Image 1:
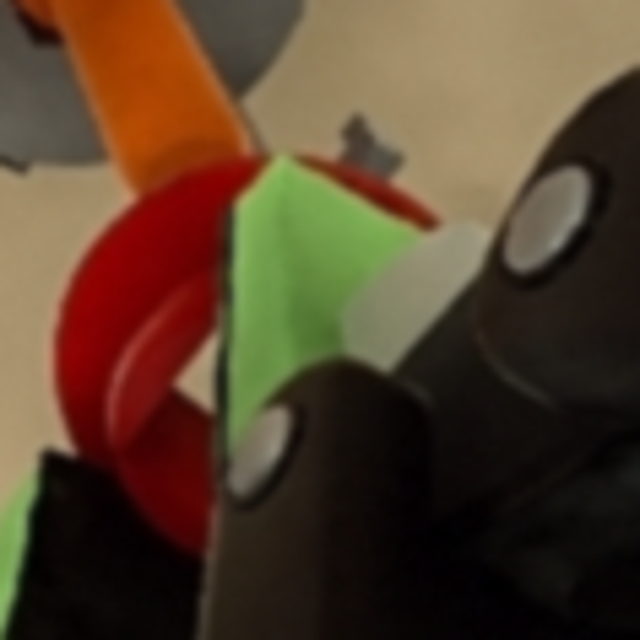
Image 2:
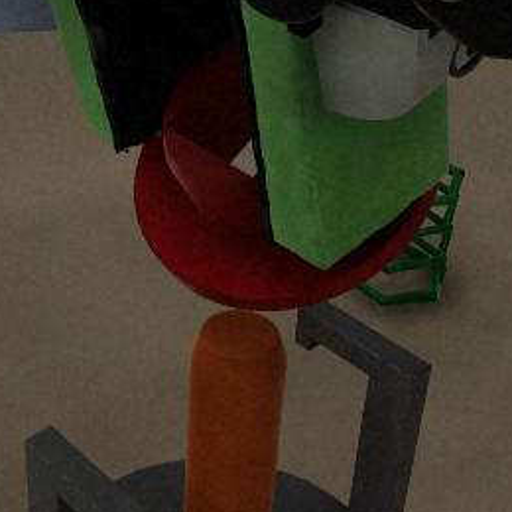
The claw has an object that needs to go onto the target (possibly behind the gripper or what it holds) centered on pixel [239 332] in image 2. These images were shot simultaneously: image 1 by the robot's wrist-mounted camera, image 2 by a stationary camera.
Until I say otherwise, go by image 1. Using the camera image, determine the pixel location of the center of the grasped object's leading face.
(284, 371)
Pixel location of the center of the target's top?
(194, 180)
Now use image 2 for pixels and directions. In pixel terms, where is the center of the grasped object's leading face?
(285, 172)
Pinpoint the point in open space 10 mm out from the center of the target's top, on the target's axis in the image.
(243, 276)
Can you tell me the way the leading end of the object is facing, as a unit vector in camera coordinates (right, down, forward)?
[0.42, 0.51, 0.75]
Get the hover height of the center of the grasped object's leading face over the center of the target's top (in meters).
0.0266
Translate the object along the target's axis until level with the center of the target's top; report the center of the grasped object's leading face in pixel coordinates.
(271, 330)
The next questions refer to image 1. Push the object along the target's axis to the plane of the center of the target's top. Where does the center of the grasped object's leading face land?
(209, 214)
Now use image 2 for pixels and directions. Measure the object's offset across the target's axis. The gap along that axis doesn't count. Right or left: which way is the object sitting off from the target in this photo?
right
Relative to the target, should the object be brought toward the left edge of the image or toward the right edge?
It should be brought toward the left edge.
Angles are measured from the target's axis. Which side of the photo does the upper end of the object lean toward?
The left.
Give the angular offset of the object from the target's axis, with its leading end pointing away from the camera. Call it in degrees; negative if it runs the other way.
27.3
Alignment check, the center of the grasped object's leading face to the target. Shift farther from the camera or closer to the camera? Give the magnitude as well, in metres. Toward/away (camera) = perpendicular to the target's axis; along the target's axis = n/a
0.0011 m closer
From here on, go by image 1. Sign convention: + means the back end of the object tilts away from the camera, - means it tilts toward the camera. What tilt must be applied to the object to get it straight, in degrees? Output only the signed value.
+27.8
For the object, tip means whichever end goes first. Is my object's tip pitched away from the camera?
Yes.
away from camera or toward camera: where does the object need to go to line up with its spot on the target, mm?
toward camera, 4.6 mm
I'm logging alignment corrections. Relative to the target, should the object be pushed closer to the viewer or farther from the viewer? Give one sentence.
It should be pushed closer to the viewer.
